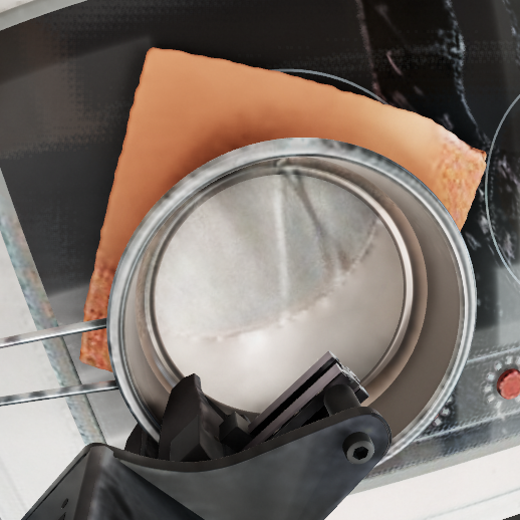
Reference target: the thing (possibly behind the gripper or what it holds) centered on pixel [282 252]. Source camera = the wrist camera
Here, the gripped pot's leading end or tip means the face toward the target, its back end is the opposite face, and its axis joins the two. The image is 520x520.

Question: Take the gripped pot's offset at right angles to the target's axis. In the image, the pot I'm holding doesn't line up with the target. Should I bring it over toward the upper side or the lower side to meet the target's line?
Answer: upper
